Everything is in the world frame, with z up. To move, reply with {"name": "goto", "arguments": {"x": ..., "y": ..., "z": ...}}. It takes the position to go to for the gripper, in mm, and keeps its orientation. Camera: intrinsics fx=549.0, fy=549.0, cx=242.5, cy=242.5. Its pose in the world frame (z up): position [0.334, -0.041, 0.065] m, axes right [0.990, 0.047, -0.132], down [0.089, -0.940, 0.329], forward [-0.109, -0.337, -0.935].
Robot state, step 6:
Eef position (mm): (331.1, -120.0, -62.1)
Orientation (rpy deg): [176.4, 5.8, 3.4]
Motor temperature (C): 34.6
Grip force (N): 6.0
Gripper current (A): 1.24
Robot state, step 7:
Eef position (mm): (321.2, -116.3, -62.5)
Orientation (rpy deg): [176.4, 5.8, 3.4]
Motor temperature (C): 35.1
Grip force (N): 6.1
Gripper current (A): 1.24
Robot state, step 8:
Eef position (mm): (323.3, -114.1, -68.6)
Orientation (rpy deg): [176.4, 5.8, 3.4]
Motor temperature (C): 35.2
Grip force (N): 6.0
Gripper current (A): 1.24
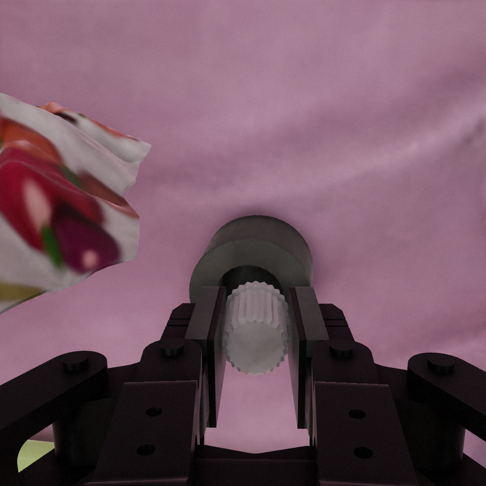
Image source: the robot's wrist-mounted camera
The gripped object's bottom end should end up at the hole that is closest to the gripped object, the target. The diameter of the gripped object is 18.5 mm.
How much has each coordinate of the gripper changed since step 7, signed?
(2.1, 2.2, -6.1)
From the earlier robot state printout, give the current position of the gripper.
(323.3, -114.1, -68.6)
